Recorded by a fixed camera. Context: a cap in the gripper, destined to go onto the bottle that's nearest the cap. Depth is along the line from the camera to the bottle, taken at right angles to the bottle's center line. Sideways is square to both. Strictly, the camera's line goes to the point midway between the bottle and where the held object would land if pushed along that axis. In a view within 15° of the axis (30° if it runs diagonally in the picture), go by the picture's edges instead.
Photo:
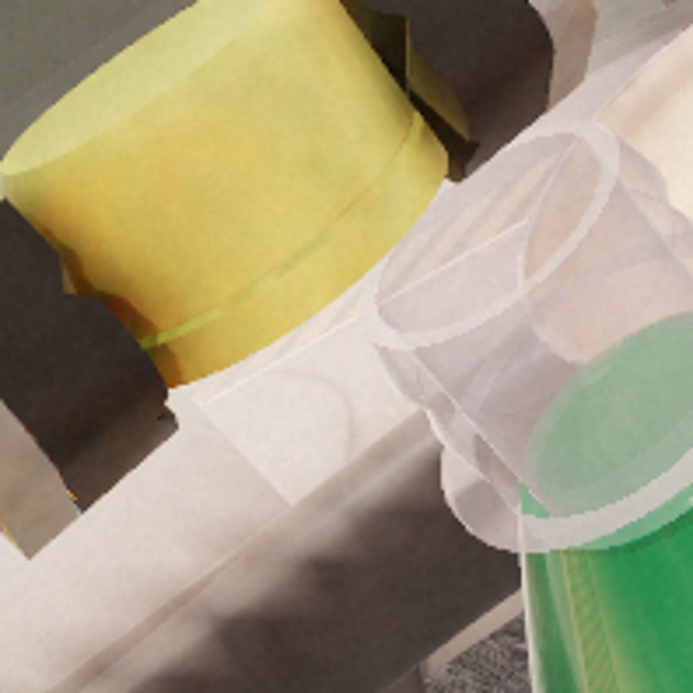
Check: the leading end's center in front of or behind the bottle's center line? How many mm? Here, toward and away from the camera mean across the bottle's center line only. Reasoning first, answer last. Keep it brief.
Leading end at (285,259), bottle at (486,229)
Gap along the axis ≈ 6.2 mm
Pushed straight on, it lands at (332,312)
Its miss has a component of 37.7 px away from the viewer
Scale that way ≈ 5.33 px/mm
Offset = 37.7 / 5.33 = 7.1 mm
Answer: behind, 7.1 mm
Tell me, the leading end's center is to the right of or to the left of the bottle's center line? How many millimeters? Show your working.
Leading end at (285,259), bottle at (486,229)
Gap along the axis ≈ 6.2 mm
Pushed straight on, it lands at (332,312)
Its miss has a component of 171.5 px to the left
Scale that way ≈ 12.59 px/mm
Offset = 171.5 / 12.59 = 13.6 mm
Answer: left, 13.6 mm
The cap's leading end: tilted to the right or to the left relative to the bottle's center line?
left
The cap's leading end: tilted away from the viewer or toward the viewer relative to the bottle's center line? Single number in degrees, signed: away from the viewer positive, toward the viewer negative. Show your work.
Leading end at (285,259)
10 mm back along its center line: (214,161)
If it were straight, that would be at (207,170)
The difference has a component of 4.2 px away from the viewer
At about 4.11 px/mm, that's 4.2 / 4.11 = 1.0 mm
Its rear end leans asin(1.0 / 10) = 6° that way, so its leading end points toward the viewer
Answer: -6
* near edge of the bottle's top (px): (542,283)
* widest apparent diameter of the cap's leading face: 392 px
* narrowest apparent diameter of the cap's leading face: 113 px
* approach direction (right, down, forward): [0.58, 0.74, 0.34]
